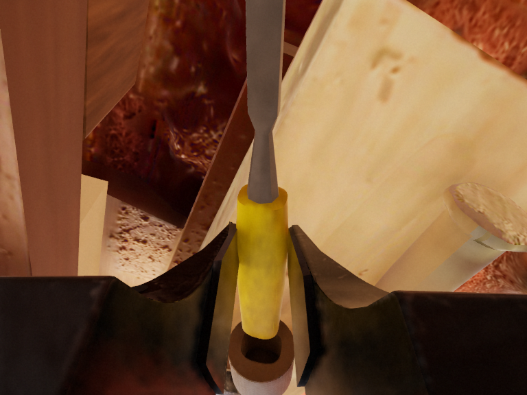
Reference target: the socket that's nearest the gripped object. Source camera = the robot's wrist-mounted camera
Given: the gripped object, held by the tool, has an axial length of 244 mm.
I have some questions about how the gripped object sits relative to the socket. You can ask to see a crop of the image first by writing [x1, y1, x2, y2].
[170, 210, 350, 390]
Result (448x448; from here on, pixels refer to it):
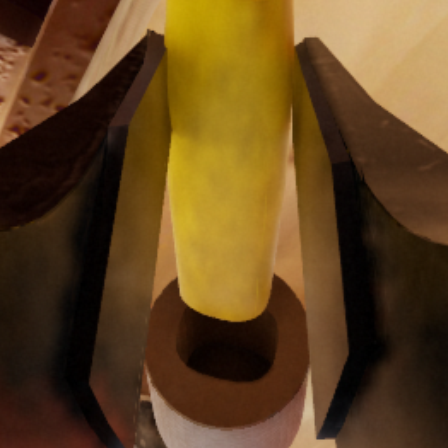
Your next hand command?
Shift the gripped object 6.3 mm closer to the camera. Then slide it straight in.
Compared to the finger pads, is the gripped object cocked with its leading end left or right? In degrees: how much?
0°
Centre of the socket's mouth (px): (227, 336)
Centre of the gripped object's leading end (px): (225, 294)
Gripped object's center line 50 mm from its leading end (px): (227, 182)
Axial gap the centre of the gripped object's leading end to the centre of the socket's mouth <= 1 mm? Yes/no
No
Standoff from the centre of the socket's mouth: 9.9 mm
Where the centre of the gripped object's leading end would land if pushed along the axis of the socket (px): (225, 312)
